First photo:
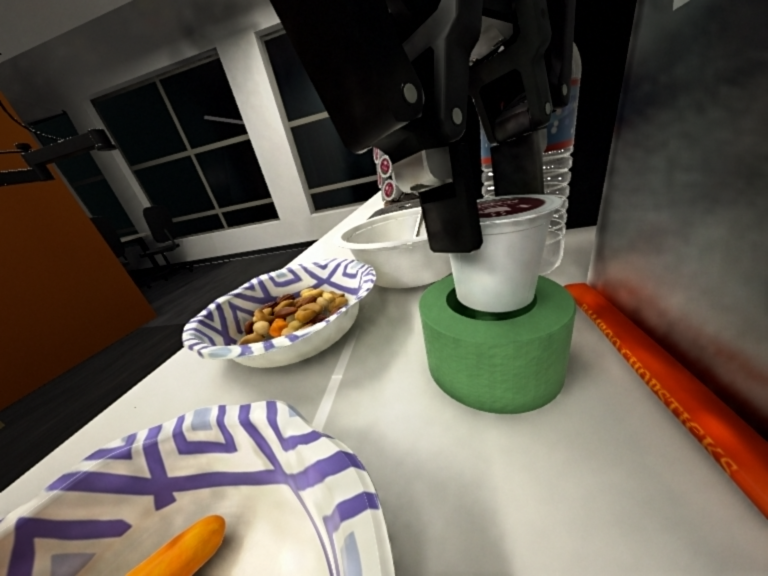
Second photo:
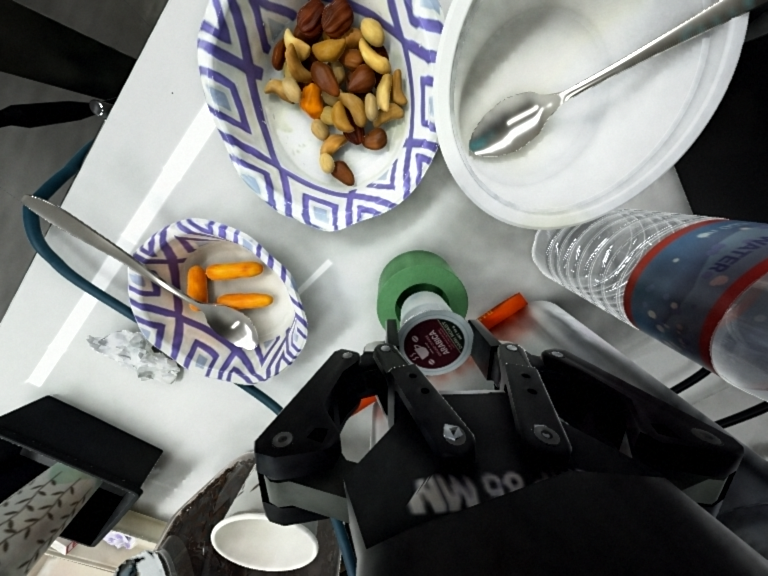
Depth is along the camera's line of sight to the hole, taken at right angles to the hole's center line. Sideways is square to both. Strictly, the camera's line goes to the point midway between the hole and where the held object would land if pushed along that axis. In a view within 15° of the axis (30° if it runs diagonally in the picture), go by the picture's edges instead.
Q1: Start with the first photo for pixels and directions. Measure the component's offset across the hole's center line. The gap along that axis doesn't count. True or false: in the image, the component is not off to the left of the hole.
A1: True
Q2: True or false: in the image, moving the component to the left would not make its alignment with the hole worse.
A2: True
